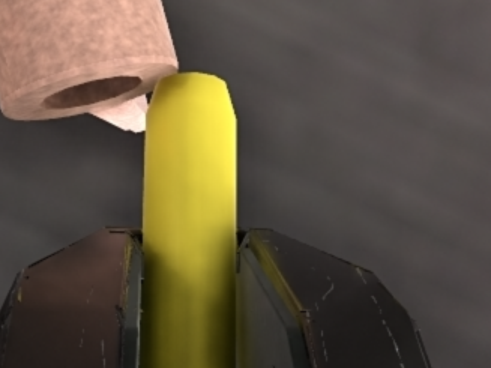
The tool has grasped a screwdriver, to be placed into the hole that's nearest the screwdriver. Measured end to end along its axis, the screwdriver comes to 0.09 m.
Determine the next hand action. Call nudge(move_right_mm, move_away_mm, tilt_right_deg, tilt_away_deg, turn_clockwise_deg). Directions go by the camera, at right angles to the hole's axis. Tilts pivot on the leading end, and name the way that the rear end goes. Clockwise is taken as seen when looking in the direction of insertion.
nudge(-9.1, -2.2, 15, 12, 0)
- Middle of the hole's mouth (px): (91, 92)
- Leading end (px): (191, 86)
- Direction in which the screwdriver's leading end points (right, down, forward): [0.00, -0.94, 0.34]
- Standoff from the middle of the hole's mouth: 0.0013 m
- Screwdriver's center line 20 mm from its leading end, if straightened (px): (248, 295)
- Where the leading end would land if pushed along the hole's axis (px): (187, 73)
